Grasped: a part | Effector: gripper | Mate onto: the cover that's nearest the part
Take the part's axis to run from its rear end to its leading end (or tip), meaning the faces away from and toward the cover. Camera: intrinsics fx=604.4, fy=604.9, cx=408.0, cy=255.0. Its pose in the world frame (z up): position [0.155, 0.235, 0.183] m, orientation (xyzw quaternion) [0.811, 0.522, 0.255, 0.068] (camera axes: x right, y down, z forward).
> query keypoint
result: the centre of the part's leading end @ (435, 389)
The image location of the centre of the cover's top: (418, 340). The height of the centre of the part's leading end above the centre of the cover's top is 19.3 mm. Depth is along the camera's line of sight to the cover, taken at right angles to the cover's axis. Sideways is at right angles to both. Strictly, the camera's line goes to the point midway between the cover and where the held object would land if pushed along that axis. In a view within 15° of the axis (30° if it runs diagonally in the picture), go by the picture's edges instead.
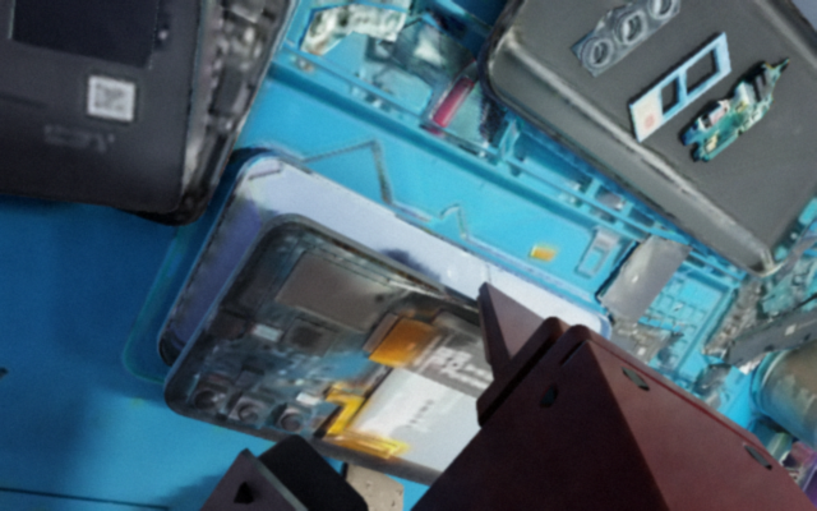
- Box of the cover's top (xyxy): [143, 142, 621, 469]
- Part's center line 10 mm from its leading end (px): (443, 410)
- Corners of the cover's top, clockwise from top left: (256, 142), (621, 323), (524, 469), (143, 363)
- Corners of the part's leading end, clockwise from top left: (276, 199), (654, 386), (532, 505), (153, 393)
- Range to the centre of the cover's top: 22.1 cm
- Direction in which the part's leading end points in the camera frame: [-0.22, -0.52, 0.82]
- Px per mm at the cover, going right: 2.8
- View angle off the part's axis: 47°
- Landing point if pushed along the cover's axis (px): (415, 359)
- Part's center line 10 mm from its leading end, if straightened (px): (446, 406)

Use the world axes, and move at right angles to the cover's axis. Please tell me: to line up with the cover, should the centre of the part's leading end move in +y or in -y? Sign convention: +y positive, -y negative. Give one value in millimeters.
3.8

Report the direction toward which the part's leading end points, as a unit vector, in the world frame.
[-0.10, 0.17, -0.98]

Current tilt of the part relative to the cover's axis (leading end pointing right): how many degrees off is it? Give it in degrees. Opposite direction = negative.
11

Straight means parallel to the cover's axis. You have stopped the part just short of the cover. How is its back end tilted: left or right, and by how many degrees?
Left, 11°

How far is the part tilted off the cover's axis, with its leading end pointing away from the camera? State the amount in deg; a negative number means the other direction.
-4

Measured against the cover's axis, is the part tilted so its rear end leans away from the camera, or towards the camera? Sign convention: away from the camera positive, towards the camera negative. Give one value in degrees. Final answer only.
4

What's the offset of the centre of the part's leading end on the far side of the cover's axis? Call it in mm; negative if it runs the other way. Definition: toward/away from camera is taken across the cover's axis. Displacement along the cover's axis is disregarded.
6.2

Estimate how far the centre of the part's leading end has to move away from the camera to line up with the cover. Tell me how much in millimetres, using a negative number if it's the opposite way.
-6.2

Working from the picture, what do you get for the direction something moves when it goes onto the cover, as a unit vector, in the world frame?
[0.00, 0.00, -1.00]

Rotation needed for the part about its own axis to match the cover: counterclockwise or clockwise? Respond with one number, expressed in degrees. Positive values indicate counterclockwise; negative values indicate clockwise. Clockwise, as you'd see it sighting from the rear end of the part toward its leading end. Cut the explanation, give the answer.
1

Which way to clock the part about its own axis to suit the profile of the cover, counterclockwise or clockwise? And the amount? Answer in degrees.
Counterclockwise, 1°

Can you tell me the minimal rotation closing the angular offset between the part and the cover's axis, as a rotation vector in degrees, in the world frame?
[-10, -6, 0]
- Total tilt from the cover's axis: 11°
